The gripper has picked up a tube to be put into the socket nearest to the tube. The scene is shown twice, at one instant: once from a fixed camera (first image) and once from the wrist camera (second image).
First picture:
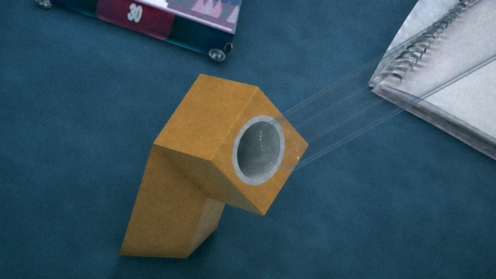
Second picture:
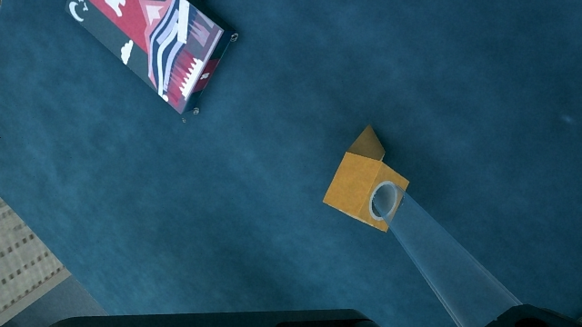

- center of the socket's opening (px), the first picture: (259, 150)
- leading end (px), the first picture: (278, 147)
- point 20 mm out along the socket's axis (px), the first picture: (298, 161)
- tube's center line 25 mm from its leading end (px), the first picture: (329, 118)
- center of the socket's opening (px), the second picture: (383, 200)
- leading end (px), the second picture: (388, 198)
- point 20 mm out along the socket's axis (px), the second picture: (410, 210)
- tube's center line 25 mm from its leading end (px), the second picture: (400, 212)
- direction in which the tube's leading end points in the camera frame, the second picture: [-0.02, -0.22, 0.98]
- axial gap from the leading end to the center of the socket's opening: 5.8 mm
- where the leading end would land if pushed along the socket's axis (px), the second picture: (381, 195)
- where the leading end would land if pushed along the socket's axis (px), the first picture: (267, 144)

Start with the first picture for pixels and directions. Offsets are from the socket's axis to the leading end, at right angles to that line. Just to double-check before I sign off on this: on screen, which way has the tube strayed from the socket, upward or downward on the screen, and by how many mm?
Upward, 2.7 mm

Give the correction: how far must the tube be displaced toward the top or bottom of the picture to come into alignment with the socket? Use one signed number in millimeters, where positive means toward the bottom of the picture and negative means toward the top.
+2.7 mm

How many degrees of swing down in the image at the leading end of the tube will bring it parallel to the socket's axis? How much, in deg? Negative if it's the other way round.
-34

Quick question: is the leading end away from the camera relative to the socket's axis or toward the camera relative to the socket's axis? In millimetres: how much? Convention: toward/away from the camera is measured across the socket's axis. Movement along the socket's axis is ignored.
3.3 mm away

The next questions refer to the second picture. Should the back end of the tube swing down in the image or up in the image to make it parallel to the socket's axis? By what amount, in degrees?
11 degrees up

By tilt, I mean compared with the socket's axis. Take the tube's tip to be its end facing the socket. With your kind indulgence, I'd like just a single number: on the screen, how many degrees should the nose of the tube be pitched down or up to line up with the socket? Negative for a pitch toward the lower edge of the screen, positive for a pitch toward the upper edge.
-11°
